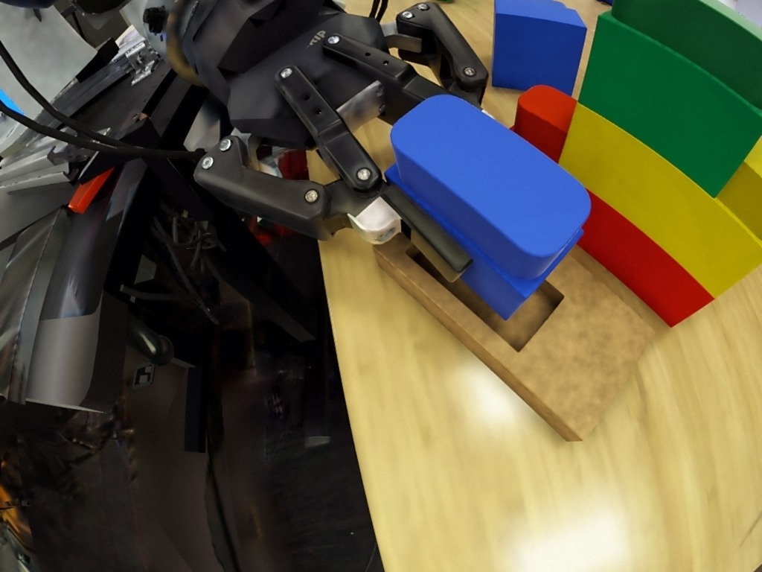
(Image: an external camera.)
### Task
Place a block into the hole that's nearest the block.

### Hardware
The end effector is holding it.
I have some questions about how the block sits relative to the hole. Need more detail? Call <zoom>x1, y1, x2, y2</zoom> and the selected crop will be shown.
<zoom>340, 60, 700, 420</zoom>
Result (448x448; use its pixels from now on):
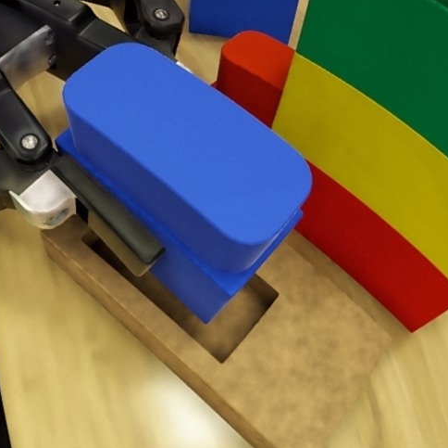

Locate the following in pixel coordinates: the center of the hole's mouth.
(180, 265)

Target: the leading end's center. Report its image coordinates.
(168, 227)

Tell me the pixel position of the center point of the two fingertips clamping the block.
(192, 218)

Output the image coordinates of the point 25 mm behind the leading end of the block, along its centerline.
(174, 194)

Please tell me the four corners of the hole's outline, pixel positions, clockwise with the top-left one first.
(79, 239), (141, 184), (280, 294), (221, 364)

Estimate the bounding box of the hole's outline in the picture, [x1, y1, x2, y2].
[79, 184, 280, 364]

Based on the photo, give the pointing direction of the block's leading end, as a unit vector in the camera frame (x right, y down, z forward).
[0.19, 0.27, 0.95]

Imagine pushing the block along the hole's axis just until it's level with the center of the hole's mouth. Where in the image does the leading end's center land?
(166, 237)

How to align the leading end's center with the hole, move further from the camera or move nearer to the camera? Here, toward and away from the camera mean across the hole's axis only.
Nearer

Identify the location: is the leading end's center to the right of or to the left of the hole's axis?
Left

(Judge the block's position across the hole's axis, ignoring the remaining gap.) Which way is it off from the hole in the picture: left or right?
Left

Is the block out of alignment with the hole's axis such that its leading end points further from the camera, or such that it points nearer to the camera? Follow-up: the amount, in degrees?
9 deg further

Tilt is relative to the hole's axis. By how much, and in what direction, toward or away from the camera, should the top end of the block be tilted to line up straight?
9° away from the camera

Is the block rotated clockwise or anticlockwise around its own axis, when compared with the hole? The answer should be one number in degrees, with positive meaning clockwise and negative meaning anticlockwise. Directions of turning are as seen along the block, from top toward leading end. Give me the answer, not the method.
1
